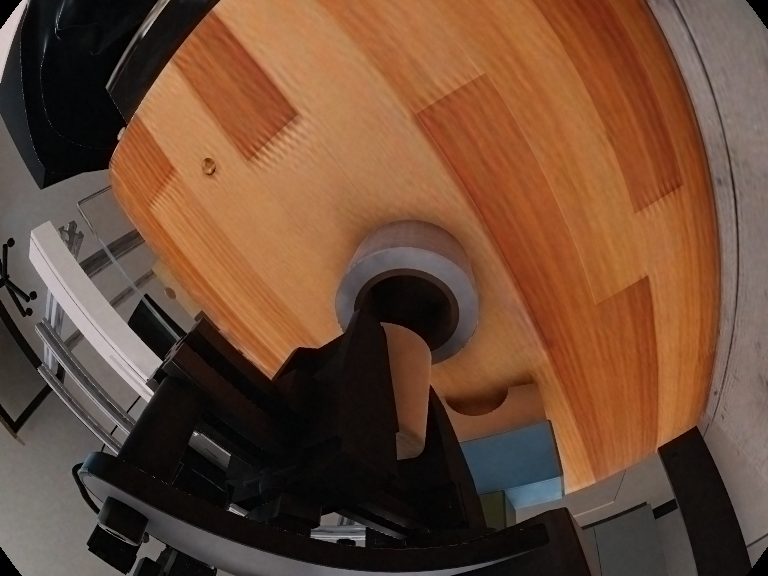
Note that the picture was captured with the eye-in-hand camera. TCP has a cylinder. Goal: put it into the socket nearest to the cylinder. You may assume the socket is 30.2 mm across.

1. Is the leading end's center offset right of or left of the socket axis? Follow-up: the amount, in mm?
left, 4.3 mm
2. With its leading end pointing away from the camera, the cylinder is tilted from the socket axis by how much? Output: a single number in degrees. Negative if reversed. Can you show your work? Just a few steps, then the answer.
If it were straight, the cylinder would be seen about 43° from end-on
It's seen about 49° from end-on
Its back end leans 49 - 43 = 6° away from the camera, so its leading end points toward the camera
So: -6
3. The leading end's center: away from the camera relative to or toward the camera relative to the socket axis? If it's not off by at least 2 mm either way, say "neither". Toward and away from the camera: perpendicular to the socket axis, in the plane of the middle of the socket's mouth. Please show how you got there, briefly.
Leading end at (386, 354), socket at (406, 316)
Gap along the axis ≈ 11.6 mm
Pushed straight in, it lands at (390, 331)
Its miss has a component of 18.0 px away from the camera
Scale that way ≈ 2.4 px/mm
Offset = 18.0 / 2.4 = 7.5 mm
So: away
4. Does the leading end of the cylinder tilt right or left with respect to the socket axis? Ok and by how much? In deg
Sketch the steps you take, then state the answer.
Leading end at (386, 354)
10 mm back along its center line: (380, 379)
If it were straight, that would be at (381, 377)
The difference has a component of 0.5 px left
At about 3.47 px/mm, that's 0.5 / 3.47 = 0.1 mm
Its back end leans asin(0.1 / 10) = 1° that way, so its leading end points right
So: right, 1 degree
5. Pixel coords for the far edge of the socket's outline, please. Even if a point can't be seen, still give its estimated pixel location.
(399, 350)
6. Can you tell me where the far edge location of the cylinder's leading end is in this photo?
(382, 380)
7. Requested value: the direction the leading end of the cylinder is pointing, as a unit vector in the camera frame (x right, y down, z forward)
[0.16, -0.59, 0.79]
